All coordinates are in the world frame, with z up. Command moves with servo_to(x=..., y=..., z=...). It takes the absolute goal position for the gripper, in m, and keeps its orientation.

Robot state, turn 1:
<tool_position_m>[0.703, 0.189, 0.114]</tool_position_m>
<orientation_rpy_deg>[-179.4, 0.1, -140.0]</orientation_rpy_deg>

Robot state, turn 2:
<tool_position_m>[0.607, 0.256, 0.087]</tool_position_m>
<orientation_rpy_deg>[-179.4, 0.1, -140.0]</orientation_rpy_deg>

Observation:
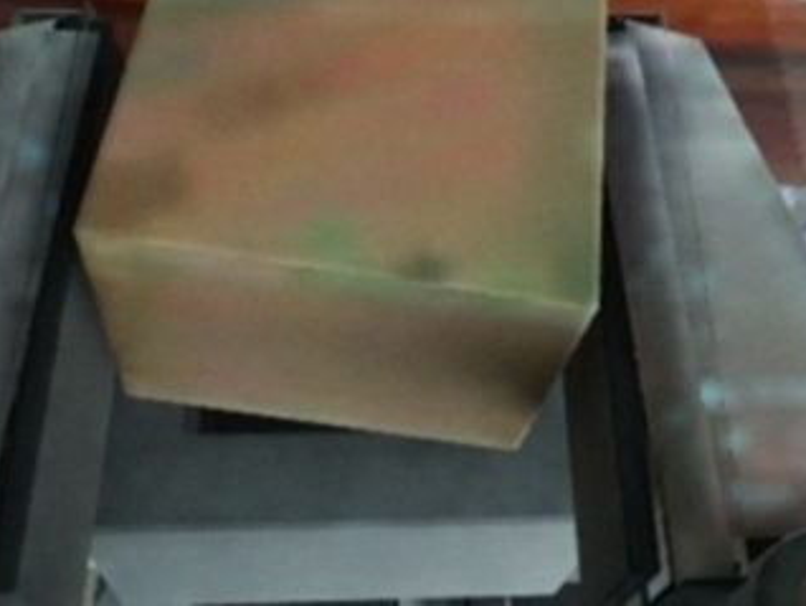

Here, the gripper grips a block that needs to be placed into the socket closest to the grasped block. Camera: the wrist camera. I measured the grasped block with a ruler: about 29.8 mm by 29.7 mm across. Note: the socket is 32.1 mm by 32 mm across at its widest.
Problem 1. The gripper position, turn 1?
[0.703, 0.189, 0.114]
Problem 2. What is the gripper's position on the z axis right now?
0.087 m
